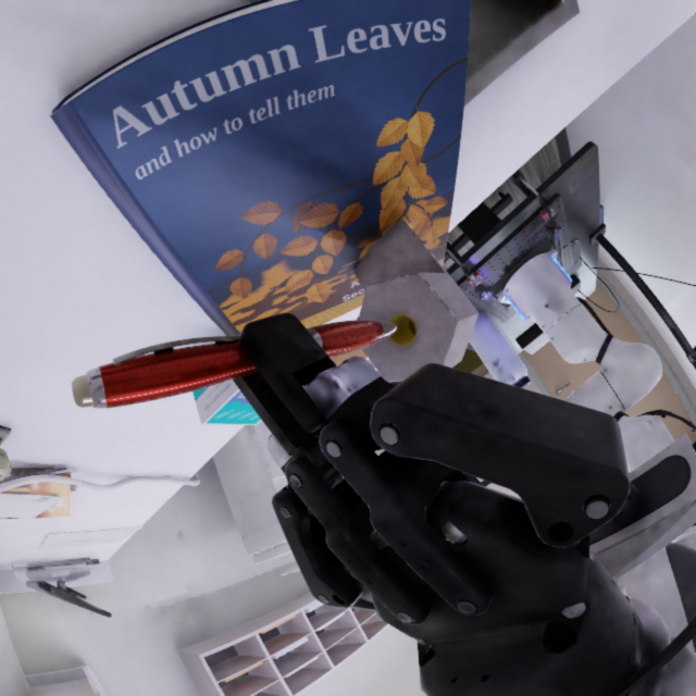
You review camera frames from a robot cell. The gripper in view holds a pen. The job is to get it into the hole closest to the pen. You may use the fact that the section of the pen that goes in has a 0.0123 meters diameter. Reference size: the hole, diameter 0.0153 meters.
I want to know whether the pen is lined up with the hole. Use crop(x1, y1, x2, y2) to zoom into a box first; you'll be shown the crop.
crop(310, 250, 450, 390)
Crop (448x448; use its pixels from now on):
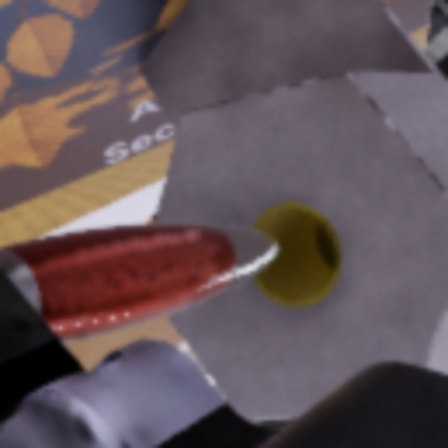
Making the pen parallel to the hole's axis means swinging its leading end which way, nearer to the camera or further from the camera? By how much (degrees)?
Further, 7 deg
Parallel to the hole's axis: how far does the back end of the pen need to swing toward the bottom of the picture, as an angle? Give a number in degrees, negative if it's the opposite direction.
3
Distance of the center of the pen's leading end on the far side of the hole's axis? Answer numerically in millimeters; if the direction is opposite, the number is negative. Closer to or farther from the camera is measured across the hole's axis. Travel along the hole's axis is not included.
-2.9
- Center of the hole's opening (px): [293, 255]
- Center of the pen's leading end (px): [269, 247]
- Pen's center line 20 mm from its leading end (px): [186, 263]
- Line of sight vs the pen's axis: 35 deg
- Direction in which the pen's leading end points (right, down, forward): [0.67, -0.15, 0.73]
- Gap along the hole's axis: 12.4 mm
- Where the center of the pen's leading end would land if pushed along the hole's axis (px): [304, 237]
